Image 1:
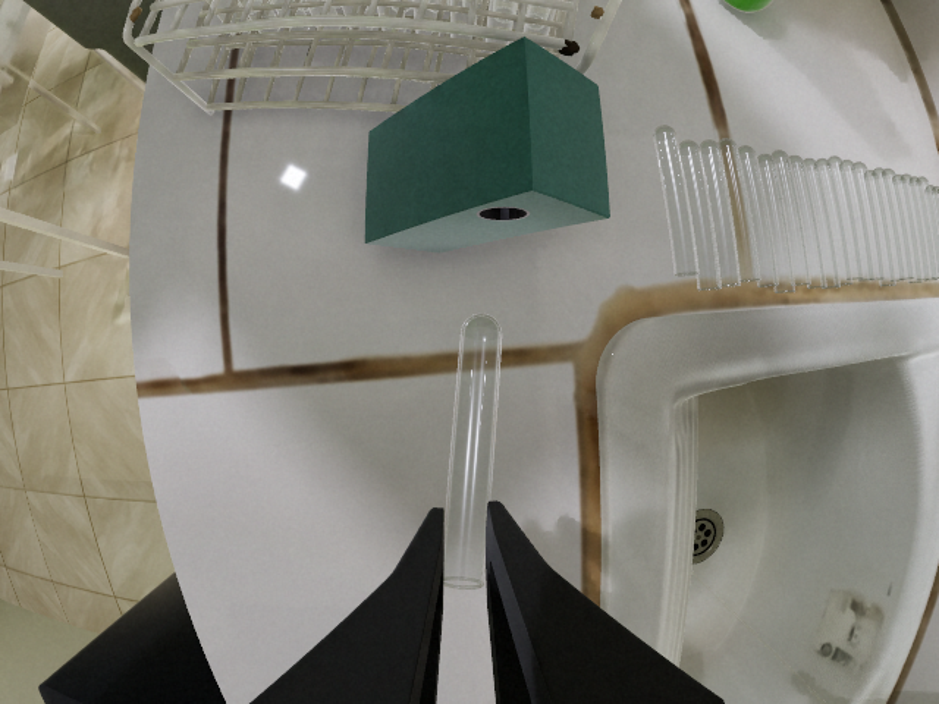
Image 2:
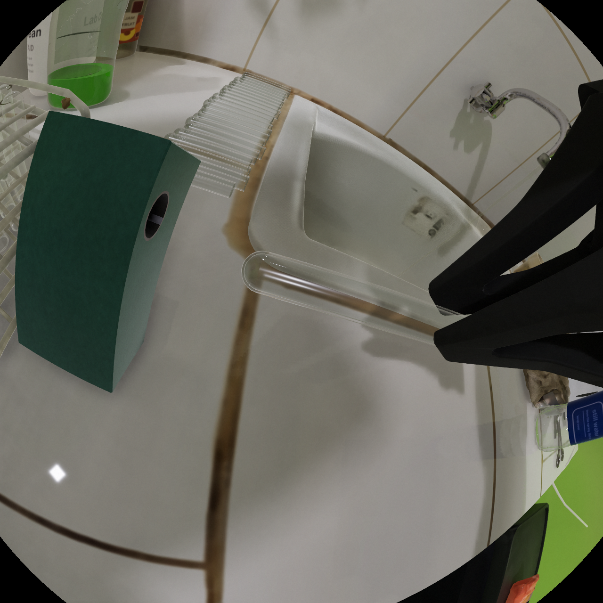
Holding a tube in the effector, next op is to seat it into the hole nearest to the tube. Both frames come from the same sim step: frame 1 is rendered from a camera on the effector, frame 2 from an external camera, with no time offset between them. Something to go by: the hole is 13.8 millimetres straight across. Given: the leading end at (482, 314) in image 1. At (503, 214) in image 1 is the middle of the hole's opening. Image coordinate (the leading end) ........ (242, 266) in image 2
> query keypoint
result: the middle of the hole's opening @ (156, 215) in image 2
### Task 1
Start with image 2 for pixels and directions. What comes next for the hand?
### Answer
Swing the tube's back end 6.2° toward the bottom of the picture and 17.5° to the far side, pivoting on its leading end. Shift the tube 0.42 cm toward the top of the picture and 0.49 cm to the far side. Then push it straight in.
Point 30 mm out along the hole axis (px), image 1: (504, 318)
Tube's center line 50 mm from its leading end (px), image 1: (468, 499)
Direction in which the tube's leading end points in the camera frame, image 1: [0.08, -0.96, 0.28]
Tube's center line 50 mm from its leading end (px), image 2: (416, 319)
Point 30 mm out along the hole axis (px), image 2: (250, 253)
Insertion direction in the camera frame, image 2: [-0.89, -0.35, -0.30]
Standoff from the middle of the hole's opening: 2.91 cm
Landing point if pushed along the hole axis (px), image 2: (146, 227)
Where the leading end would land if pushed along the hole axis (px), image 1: (481, 212)
